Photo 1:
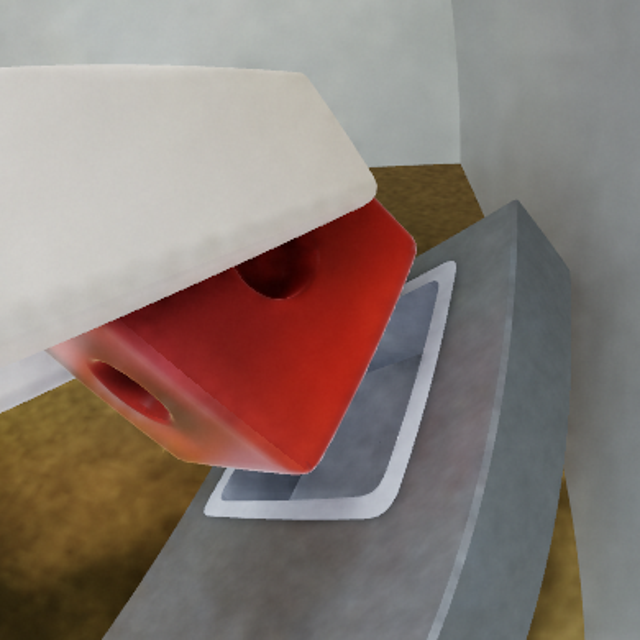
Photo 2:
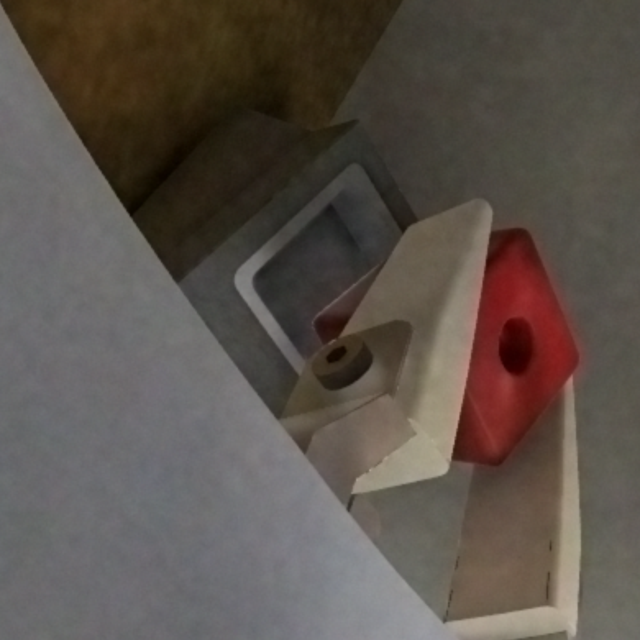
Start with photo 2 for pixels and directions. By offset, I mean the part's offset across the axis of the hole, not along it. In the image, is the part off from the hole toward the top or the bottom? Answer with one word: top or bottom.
bottom
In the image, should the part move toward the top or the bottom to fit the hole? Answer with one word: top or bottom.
top
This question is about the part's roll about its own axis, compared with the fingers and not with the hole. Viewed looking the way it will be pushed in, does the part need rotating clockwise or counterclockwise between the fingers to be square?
counterclockwise
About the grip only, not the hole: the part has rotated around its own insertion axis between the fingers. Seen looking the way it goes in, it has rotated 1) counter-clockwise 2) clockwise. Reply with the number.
2
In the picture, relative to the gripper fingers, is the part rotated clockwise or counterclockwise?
It's rotated clockwise.
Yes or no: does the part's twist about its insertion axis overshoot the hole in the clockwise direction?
Yes
